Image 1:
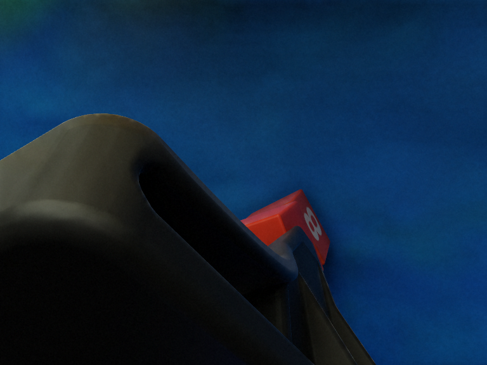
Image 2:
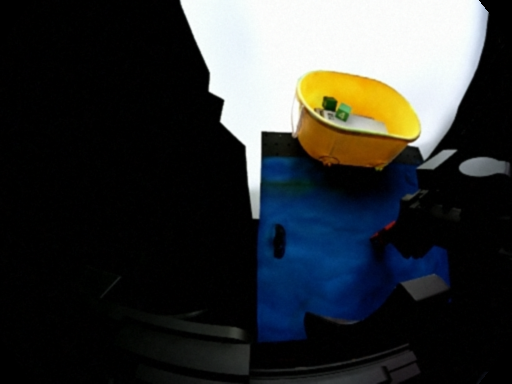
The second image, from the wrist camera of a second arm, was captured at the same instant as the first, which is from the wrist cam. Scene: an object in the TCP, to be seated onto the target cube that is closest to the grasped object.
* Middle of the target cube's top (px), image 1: [277, 247]
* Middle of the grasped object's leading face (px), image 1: [277, 245]
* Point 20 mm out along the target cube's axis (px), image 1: [265, 264]
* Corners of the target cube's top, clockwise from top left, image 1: [231, 230], [291, 200], [325, 265], [264, 290]
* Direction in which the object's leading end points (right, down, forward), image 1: [0.34, -0.10, 0.94]
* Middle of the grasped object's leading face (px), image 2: [386, 235]
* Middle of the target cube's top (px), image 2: [384, 237]
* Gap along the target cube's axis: 4.6 mm
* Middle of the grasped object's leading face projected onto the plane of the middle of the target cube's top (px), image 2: [384, 236]
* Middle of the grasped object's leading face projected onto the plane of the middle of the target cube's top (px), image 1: [279, 242]
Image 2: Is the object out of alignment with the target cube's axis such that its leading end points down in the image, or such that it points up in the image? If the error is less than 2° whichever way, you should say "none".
Down
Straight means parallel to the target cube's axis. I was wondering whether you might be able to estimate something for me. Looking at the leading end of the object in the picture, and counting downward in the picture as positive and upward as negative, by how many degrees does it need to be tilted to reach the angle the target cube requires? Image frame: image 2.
-4°
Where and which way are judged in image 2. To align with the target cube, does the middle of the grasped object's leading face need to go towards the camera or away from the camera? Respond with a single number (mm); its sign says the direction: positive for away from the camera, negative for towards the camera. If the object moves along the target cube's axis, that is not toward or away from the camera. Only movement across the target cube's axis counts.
-1.6
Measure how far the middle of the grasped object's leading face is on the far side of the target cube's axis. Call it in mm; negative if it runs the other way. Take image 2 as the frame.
1.6
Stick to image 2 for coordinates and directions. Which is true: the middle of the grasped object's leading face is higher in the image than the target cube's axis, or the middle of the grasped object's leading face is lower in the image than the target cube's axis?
Higher
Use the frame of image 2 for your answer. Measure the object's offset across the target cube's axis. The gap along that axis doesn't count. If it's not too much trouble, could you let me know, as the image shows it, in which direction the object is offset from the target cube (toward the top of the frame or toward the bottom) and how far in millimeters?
Toward the top of the frame, 1.9 mm
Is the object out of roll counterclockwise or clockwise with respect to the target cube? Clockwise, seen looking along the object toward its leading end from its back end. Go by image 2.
Clockwise
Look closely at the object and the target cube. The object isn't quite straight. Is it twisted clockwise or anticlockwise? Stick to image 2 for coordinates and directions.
clockwise
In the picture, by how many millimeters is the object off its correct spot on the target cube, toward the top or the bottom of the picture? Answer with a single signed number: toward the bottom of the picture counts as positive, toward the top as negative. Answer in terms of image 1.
-2.3 mm
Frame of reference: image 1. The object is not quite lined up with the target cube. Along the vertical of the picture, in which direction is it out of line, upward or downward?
Upward
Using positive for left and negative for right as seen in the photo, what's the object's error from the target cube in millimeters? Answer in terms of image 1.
-1.0 mm
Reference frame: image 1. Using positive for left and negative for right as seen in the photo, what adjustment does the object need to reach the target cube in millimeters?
+1.0 mm
